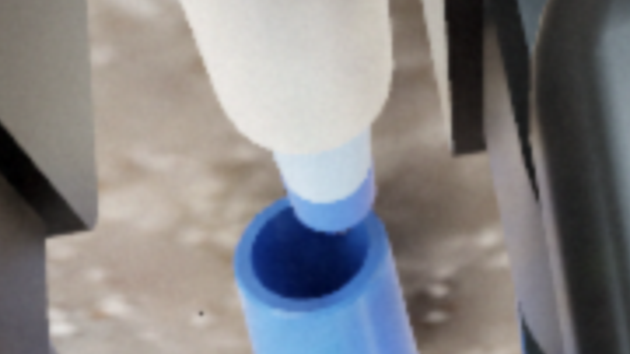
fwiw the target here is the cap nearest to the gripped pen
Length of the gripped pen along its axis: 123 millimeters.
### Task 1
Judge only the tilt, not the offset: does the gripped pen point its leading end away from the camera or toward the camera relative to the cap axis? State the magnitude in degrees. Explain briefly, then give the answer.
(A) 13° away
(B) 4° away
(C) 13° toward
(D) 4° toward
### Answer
If it were straight, the gripped pen would be seen about 38° from end-on
It's seen about 25° from end-on
Its rear end leans 38 - 25 = 13° toward the camera, so its leading end points away from the camera
=> A

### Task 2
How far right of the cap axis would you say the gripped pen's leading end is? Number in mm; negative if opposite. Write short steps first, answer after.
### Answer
Leading end at (341, 226), cap at (310, 248)
Gap along the axis ≈ 2.2 mm
Pushed straight in, it lands at (344, 240)
Its miss has a component of 35.1 px right
Scale that way ≈ 10.66 px/mm
Offset = 35.1 / 10.66 = 3.3 mm
=> 3.3

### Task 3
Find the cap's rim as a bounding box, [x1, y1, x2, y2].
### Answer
[251, 200, 368, 299]

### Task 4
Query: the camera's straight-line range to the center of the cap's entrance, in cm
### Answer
13.7 cm
